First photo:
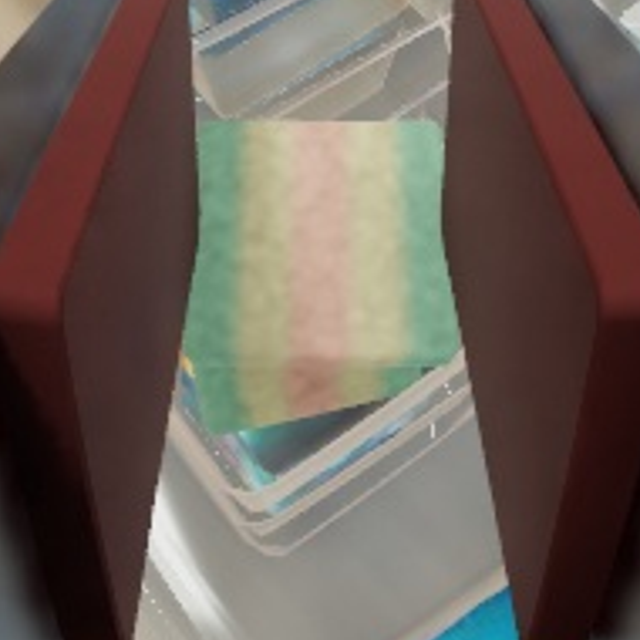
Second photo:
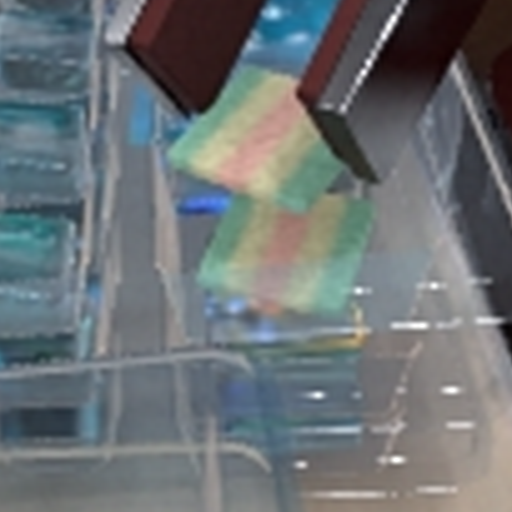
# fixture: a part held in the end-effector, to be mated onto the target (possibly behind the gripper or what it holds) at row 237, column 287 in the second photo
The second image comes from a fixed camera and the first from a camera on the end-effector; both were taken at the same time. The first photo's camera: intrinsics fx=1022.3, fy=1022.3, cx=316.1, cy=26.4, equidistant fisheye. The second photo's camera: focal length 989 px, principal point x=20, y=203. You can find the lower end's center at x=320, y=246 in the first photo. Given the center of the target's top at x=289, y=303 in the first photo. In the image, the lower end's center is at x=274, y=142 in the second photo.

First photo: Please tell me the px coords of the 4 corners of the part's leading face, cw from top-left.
x=200, y=135, x=438, y=135, x=456, y=368, x=185, y=369
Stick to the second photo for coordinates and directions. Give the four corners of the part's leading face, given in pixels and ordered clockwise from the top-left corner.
x=247, y=77, x=383, y=118, x=305, y=219, x=166, y=167
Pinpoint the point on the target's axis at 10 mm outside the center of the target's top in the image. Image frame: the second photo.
x=286, y=189
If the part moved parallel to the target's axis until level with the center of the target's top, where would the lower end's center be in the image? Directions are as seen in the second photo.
x=275, y=222
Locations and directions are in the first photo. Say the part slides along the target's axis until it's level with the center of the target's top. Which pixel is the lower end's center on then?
x=318, y=321
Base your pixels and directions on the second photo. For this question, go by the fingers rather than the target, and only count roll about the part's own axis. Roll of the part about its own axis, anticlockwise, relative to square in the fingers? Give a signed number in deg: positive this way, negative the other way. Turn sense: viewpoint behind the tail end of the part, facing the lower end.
0
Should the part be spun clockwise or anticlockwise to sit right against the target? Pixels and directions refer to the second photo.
anticlockwise
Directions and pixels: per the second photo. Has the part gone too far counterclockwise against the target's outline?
No
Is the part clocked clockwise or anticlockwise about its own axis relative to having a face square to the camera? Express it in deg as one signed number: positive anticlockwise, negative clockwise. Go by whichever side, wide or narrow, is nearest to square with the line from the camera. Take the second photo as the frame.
-30
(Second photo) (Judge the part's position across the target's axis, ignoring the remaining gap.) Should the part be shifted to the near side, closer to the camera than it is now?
Yes
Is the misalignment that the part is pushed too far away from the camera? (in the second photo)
Yes
